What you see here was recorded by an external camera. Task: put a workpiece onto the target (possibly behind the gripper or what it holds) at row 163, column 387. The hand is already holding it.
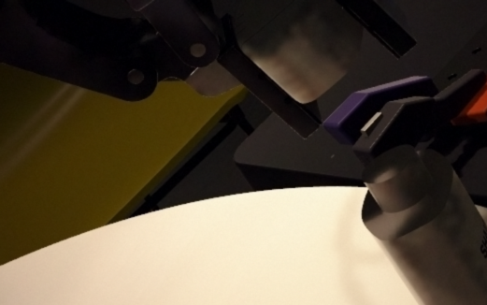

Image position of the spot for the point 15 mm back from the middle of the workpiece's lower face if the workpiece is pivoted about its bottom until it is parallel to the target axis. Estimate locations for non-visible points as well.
(295, 5)
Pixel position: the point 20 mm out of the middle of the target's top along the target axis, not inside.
(354, 111)
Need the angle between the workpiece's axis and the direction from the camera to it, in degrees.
65
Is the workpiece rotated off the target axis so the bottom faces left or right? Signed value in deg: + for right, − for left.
13
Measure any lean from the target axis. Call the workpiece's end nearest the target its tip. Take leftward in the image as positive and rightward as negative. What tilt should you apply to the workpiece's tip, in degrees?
13°
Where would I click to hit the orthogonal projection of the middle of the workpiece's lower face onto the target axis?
(315, 52)
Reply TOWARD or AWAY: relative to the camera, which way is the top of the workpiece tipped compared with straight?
TOWARD
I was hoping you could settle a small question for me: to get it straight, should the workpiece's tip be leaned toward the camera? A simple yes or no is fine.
Yes
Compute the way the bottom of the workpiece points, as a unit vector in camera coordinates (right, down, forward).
[0.67, 0.57, 0.47]
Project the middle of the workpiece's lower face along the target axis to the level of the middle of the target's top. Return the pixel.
(394, 159)
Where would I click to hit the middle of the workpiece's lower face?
(322, 47)
